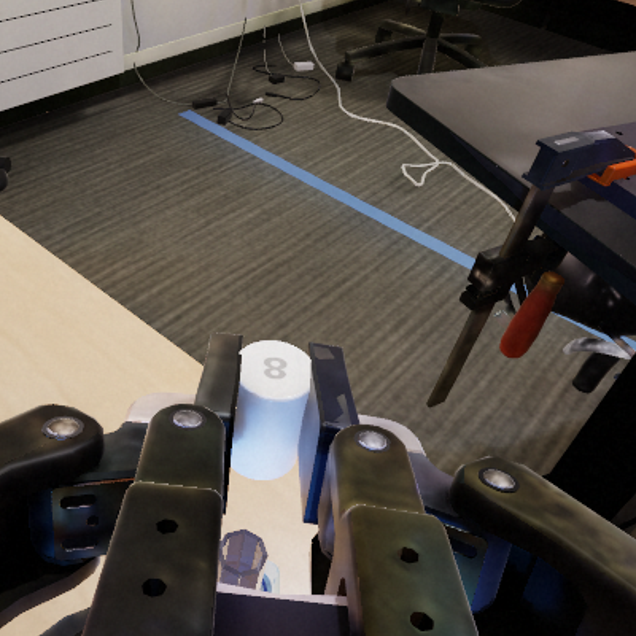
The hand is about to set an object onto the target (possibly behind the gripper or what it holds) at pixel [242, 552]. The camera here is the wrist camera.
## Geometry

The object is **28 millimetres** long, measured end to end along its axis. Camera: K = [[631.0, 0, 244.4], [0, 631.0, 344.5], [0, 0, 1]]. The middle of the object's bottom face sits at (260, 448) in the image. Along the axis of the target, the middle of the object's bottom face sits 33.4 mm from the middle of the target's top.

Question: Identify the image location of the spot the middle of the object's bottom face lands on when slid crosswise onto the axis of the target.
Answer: (255, 481)

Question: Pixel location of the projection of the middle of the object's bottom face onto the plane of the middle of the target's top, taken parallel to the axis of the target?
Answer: (246, 520)

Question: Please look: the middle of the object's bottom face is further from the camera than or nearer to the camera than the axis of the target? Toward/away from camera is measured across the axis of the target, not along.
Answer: Further

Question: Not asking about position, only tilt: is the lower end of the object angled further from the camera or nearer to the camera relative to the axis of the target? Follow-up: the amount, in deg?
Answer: 1 deg nearer
